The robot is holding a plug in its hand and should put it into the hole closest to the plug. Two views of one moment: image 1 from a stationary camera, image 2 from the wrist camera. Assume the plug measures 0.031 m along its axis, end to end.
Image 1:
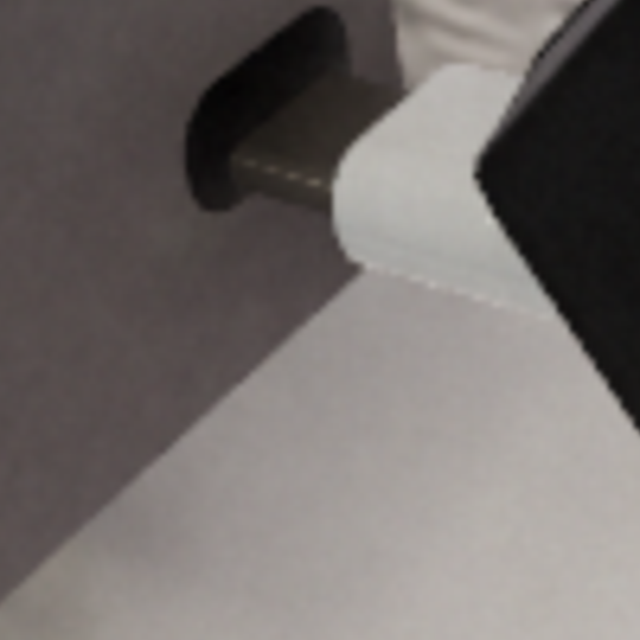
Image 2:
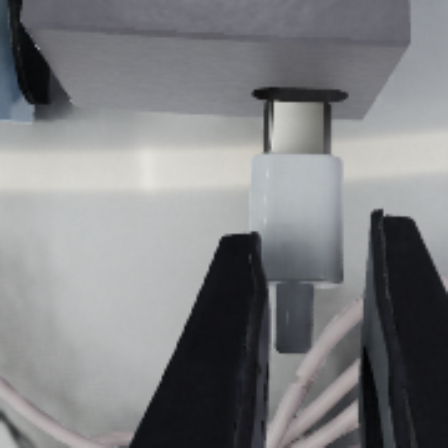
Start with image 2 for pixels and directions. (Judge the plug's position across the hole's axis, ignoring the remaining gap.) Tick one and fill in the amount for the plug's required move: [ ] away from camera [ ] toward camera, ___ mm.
Toward camera, 0.7 mm
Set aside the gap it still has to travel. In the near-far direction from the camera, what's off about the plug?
It's too far from the camera.
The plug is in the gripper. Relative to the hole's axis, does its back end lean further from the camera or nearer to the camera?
Nearer
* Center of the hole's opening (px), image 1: (270, 108)
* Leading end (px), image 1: (285, 129)
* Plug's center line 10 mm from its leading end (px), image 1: (458, 174)
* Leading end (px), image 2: (298, 104)
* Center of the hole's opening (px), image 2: (300, 95)
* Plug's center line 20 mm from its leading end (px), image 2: (295, 264)
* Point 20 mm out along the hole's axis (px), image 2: (296, 257)
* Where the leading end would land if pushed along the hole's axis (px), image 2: (298, 96)
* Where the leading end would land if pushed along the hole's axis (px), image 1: (270, 123)
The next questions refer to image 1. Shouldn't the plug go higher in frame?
Yes
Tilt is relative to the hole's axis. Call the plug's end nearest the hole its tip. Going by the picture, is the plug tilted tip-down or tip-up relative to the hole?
tip-down
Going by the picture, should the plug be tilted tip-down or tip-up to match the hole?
tip-up
